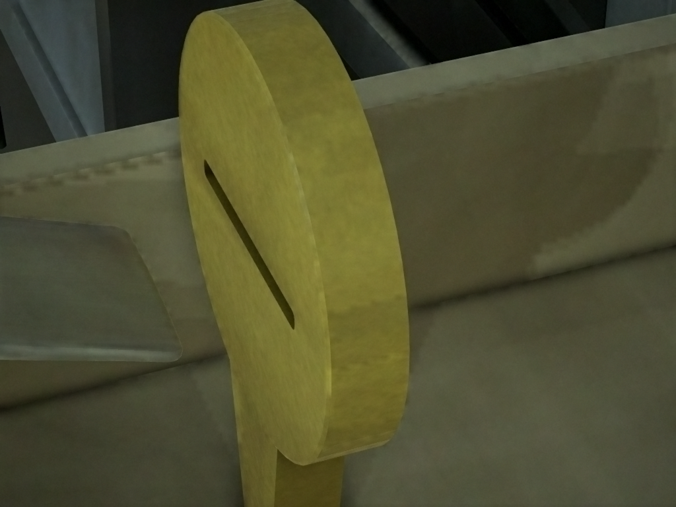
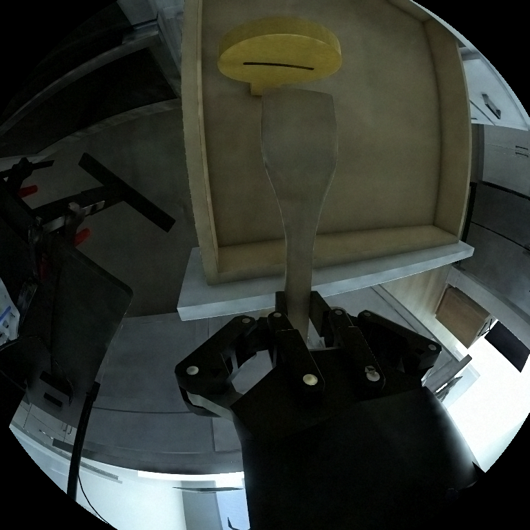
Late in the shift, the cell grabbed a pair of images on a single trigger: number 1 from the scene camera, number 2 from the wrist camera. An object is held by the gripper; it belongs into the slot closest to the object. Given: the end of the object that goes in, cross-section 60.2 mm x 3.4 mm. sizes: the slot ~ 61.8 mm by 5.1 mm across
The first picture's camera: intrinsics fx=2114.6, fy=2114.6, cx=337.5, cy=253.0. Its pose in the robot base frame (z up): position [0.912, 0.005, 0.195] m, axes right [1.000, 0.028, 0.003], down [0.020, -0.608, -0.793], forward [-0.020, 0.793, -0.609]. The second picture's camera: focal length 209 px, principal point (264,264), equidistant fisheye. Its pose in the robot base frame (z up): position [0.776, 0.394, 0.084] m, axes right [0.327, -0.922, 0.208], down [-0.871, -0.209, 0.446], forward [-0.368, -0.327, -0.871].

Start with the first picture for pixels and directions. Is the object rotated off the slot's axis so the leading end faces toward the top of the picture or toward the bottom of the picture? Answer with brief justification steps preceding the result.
Leading end at (157,291)
20 mm back along its center line: (65,287)
If it were straight, that would be at (66,312)
The difference has a component of 24.4 px toward the top of the picture
At about 4.75 px/mm, that's 24.4 / 4.75 = 5.1 mm
Its tail end leans asin(5.1 / 20) = 15° that way, so its leading end points toward the bottom of the picture
Final answer: Down
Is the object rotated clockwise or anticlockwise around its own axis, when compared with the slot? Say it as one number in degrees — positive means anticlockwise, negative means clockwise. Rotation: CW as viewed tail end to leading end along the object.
10
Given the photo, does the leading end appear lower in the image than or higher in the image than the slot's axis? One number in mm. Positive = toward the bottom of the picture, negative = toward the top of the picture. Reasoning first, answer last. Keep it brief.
Leading end at (157,291), slot at (247,240)
Gap along the axis ≈ 24.8 mm
Pushed straight in, it lands at (267,266)
Its miss has a component of 29.2 px toward the bottom of the picture
Scale that way ≈ 4.56 px/mm
Offset = 29.2 / 4.56 = 6.4 mm
Final answer: 6.4
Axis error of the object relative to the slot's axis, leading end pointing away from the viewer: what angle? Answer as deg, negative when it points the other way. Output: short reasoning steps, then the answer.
If it were straight, the object would be seen about 78° from end-on
It's seen about 75° from end-on
Its tail end leans 78 - 75 = 3° toward the viewer, so its leading end points away from the viewer
Final answer: 3
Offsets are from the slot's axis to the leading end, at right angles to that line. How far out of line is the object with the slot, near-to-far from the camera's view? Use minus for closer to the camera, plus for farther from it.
-12.3 mm
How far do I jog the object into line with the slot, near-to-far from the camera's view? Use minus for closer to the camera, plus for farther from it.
+12.3 mm
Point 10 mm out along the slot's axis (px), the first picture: (204,250)
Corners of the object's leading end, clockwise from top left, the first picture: (132,230), (187,345), (185,358), (130,242)
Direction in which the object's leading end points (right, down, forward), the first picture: [0.94, 0.05, 0.34]
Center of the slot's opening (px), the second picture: (280,65)
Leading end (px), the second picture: (298,89)
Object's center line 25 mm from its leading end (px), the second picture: (299,112)
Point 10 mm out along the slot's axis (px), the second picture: (280,74)
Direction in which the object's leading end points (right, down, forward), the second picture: [0.01, -0.98, -0.22]
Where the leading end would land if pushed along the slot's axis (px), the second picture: (296,65)
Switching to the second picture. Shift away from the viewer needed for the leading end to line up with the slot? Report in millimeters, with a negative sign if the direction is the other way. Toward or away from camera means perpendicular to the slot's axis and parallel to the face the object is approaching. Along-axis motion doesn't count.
-2.0
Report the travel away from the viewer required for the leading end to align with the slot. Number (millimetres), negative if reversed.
-2.0
